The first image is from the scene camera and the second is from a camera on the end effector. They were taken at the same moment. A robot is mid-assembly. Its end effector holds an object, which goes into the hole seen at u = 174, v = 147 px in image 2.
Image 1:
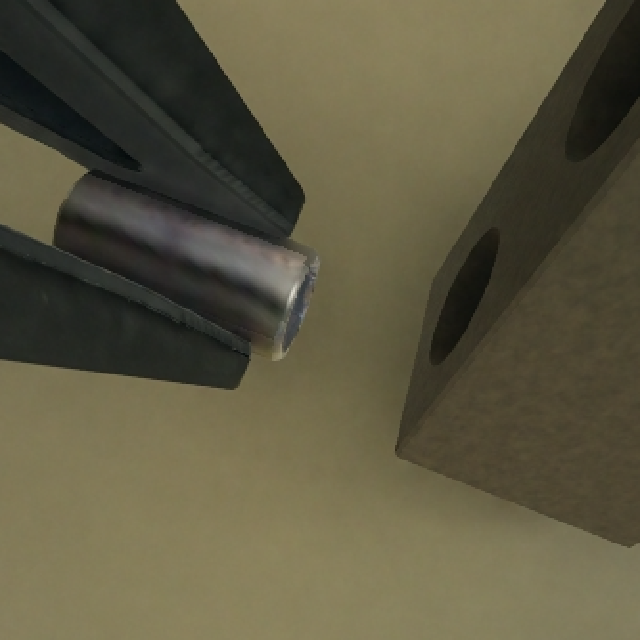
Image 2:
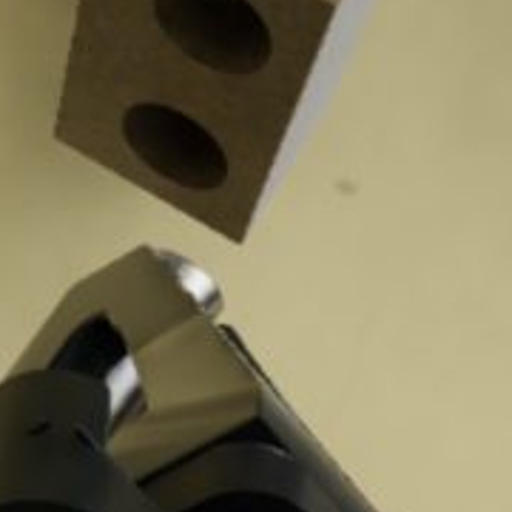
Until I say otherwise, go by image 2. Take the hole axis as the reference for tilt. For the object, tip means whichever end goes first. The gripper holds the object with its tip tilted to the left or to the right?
The tip is tilted to the right.

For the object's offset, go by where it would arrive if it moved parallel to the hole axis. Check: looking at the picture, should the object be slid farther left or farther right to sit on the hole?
Farther left

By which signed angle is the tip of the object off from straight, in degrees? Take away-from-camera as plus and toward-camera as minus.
-8°

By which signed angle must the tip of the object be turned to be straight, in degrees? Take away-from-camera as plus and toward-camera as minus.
+8°

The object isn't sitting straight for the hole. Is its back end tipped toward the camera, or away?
Away
